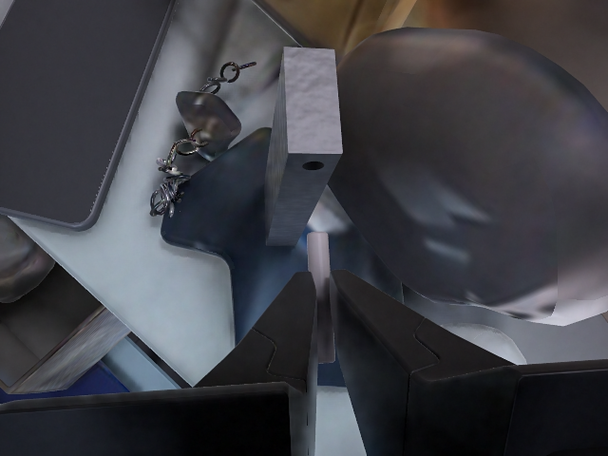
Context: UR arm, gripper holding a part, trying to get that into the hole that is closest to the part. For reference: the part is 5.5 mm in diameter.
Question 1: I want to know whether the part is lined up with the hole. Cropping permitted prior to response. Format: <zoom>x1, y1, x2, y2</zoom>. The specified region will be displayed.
<zoom>160, 100, 460, 400</zoom>
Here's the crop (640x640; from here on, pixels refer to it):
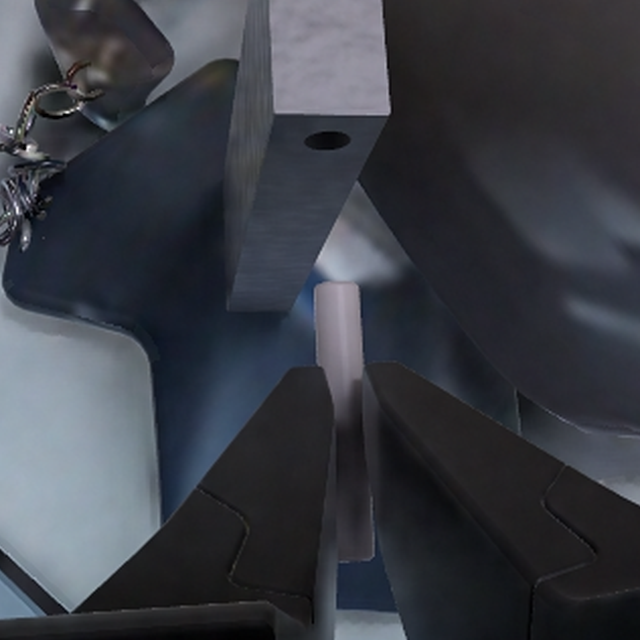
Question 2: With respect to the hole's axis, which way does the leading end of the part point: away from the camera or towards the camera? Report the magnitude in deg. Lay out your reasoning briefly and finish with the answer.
If it were straight, the part would be seen about 75° from end-on
It's seen about 79° from end-on
Its back end leans 79 - 75 = 4° away from the camera, so its leading end points towards the camera
Answer: 4° towards
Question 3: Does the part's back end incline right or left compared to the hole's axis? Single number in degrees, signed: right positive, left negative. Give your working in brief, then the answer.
Leading end at [335, 284]
30 mm back along its center line: [349, 535]
If it were straight, that would be at [350, 535]
The difference has a component of 0.9 px left
At about 8.62 px/mm, that's 0.9 / 8.62 = 0.1 mm
Its back end leans asin(0.1 / 30) = 0° that way
Answer: 0
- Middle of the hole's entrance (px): [327, 141]
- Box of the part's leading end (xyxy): [313, 279, 358, 288]
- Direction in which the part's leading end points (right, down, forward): [-0.05, -0.98, 0.20]
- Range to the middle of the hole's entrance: 12.5 cm
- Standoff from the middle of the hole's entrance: 19.9 mm
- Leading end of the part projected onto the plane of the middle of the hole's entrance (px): [327, 135]
